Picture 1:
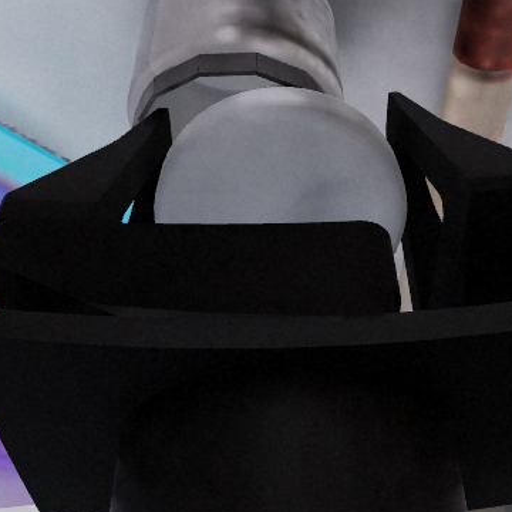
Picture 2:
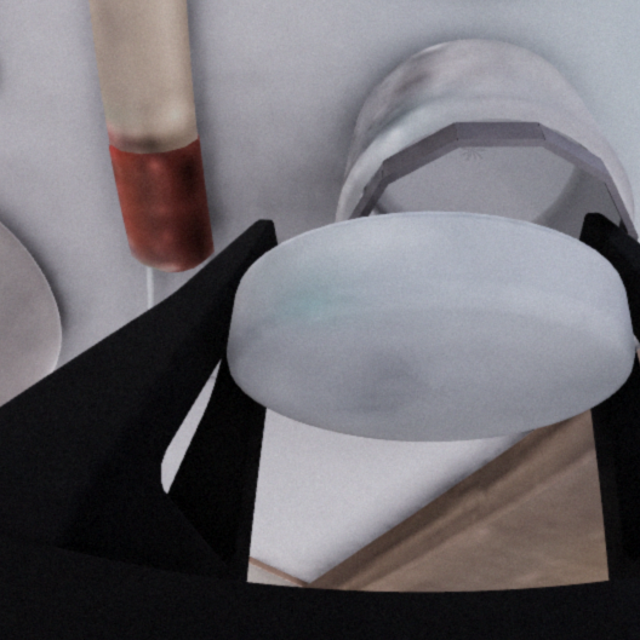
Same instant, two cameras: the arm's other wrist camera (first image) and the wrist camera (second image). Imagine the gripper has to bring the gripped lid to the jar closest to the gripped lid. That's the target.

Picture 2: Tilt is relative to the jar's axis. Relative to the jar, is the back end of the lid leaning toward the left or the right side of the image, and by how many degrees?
Toward the left side, 3 degrees

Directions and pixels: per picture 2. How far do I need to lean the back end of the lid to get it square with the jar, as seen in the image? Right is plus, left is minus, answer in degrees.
3°

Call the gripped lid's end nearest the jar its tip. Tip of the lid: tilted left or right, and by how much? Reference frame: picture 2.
Right by 3°

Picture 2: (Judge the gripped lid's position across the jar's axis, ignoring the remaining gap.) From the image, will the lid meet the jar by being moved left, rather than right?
No

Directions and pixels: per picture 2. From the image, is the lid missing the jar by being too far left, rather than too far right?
Yes

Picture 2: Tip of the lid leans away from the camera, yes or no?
No

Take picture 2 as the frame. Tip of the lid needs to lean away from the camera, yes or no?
Yes

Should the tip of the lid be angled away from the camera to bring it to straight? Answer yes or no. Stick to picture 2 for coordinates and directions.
yes

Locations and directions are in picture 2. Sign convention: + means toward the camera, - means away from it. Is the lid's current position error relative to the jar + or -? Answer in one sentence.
The error is +.
